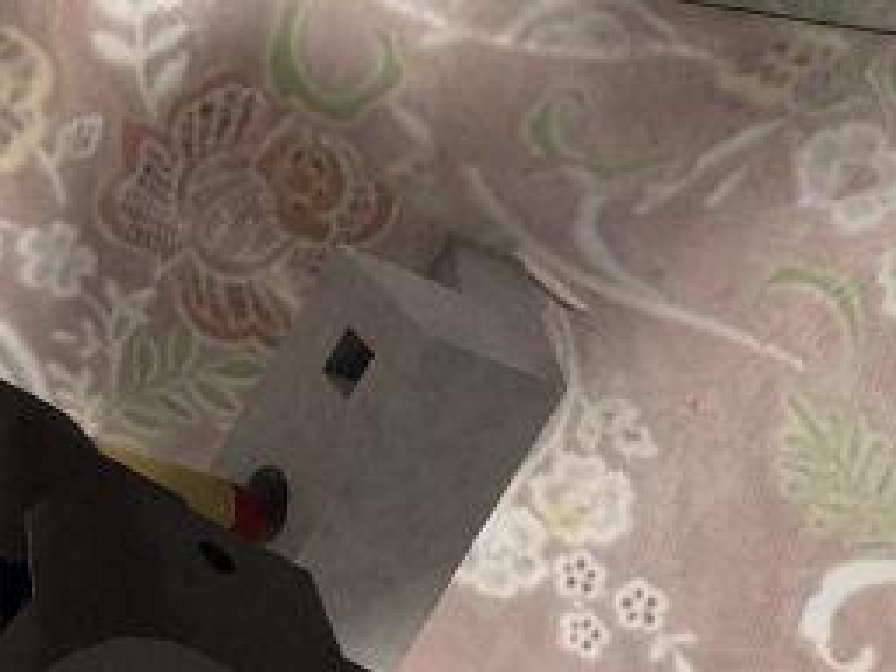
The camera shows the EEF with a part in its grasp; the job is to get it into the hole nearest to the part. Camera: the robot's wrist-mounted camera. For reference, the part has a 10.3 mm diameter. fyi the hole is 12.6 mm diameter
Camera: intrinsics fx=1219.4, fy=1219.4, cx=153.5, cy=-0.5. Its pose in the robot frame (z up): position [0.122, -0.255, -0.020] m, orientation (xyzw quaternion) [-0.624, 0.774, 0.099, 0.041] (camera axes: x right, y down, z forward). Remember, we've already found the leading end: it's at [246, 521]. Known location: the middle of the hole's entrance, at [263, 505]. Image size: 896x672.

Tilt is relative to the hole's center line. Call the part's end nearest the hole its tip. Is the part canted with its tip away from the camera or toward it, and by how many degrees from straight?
Tip away from the camera, 8°

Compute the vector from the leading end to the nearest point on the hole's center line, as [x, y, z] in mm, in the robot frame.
[2.4, -1.0, -1.5]

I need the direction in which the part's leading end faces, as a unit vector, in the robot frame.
[-0.61, -0.51, -0.61]
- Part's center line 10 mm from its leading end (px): [202, 508]
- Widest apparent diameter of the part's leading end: 63 px
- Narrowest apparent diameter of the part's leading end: 41 px
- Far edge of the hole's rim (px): [241, 499]
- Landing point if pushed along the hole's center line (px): [259, 525]
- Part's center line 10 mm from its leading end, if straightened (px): [196, 507]
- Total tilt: 8 deg
